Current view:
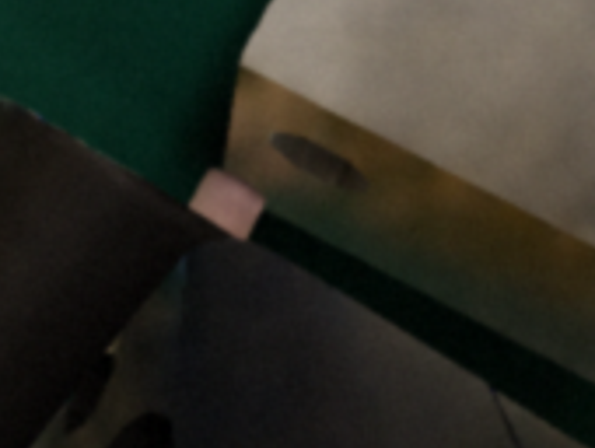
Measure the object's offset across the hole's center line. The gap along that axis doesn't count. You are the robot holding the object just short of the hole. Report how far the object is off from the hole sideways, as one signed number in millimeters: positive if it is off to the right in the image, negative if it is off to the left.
-4.8 mm
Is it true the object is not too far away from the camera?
No
